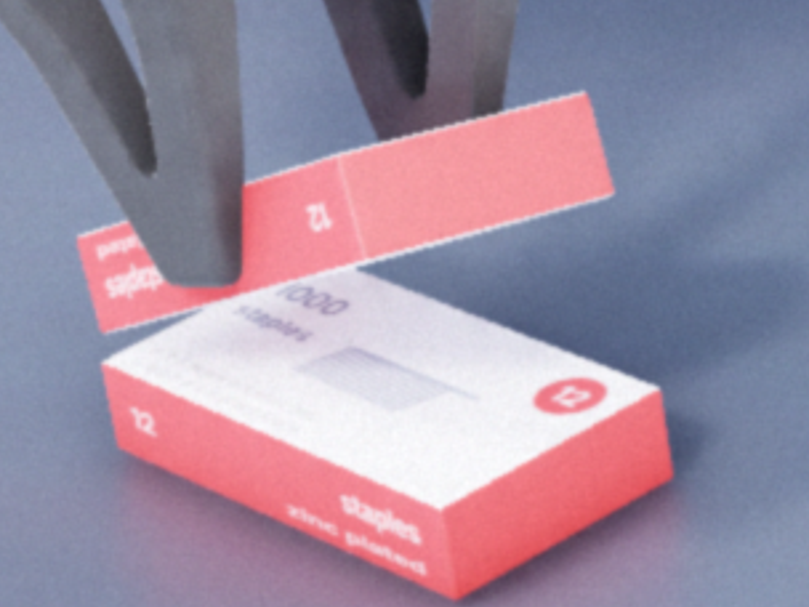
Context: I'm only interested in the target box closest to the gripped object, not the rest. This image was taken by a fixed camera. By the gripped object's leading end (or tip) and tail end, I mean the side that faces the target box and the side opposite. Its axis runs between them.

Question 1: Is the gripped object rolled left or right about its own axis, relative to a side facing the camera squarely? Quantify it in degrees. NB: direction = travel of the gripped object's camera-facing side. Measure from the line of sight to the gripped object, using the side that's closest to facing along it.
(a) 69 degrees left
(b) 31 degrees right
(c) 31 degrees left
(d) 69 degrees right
b
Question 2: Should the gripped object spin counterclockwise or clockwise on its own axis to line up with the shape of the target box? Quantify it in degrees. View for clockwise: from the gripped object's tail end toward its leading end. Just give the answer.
counterclockwise, 4 degrees
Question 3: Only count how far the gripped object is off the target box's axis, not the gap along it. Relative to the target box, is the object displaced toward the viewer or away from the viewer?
Toward the viewer
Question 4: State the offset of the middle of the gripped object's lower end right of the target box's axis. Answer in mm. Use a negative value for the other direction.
-0.6
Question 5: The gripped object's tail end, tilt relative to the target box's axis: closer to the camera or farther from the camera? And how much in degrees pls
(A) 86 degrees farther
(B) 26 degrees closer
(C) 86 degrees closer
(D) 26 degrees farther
D
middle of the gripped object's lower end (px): [350, 267]
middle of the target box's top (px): [373, 372]
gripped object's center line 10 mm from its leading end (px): [329, 188]
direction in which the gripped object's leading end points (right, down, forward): [0.26, 0.97, -0.01]
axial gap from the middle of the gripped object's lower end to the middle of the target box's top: 17.2 mm
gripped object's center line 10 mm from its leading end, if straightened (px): [338, 194]
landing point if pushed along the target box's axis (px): [371, 389]
